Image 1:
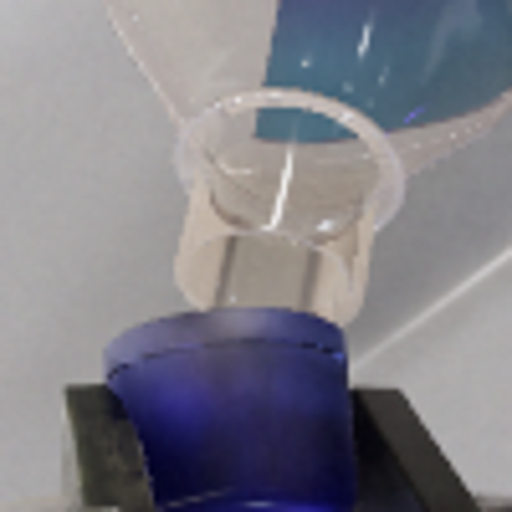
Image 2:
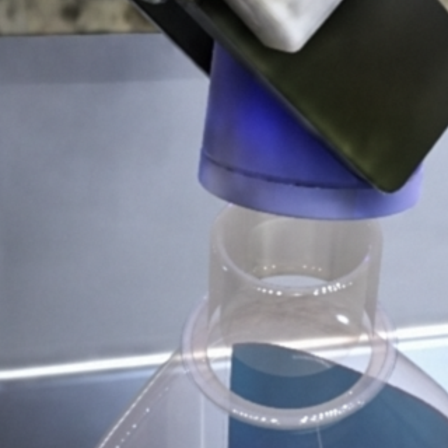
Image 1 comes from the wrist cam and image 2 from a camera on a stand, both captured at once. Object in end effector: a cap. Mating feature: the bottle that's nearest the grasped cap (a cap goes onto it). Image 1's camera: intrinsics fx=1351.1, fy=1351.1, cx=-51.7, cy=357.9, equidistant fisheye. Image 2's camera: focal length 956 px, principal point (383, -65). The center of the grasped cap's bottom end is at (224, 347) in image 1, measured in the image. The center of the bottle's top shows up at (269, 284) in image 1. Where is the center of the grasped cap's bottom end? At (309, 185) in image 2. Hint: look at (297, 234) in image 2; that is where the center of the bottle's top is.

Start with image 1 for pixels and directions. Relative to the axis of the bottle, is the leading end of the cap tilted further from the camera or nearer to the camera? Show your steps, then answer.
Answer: If it were straight, the cap would be seen about 58° from end-on
It's seen about 72° from end-on
Its tail end leans 72 - 58 = 14° further from the camera, so its leading end points nearer to the camera
Answer: Nearer
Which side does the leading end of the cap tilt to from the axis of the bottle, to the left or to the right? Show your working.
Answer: Leading end at (224, 347)
20 mm back along its center line: (235, 504)
If it were straight, that would be at (193, 488)
The difference has a component of 44.2 px to the right
At about 8.3 px/mm, that's 44.2 / 8.3 = 5.3 mm
Its tail end leans asin(5.3 / 20) = 15° that way, so its leading end points to the left
Answer: Left
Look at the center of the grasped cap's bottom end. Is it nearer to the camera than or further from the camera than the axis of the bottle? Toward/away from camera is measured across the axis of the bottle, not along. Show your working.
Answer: Image 1: leading end at (224, 347), bottle at (269, 284)
Image 2: leading end at (309, 185), bottle at (297, 234)
Let g be the gap along the axis, d the offset away from image 1's camera, and s the offset to the right in image 1
s ≈ -4.0 mm
In image 1 it looks 8.8 mm out along the axis: 0.82 g + 0.57 d + 0.01 s = 8.8
In image 2 it looks 1.3 mm across the axis (right is positive): 0.83 d - 0.55 s = 1.3
Solving: g = 11.5 mm, d = -1.1 mm
Answer: Nearer
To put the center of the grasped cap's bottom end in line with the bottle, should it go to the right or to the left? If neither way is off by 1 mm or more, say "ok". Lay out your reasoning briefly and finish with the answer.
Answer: Leading end at (224, 347), bottle at (269, 284)
Gap along the axis ≈ 11.5 mm
Pushed straight on, it lands at (239, 273)
Its miss has a component of 30.8 px to the left
Scale that way ≈ 7.64 px/mm
Offset = 30.8 / 7.64 = 4.0 mm
Answer: Right
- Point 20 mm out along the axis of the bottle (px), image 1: (243, 416)
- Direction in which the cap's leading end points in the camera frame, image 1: [-0.01, -0.95, 0.31]
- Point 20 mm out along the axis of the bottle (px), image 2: (304, 116)
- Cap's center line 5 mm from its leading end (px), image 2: (313, 149)
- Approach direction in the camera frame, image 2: [-0.09, 0.93, 0.36]
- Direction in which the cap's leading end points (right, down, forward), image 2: [-0.11, 0.99, 0.01]
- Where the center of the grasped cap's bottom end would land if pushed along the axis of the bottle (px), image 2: (305, 252)
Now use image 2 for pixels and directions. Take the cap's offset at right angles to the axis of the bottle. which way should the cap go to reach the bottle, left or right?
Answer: left
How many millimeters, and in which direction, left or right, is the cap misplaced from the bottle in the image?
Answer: 1.3 mm, right
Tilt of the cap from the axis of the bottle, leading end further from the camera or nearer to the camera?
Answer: Nearer
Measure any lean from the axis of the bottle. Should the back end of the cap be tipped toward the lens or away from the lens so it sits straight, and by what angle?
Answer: Toward the lens, 20°
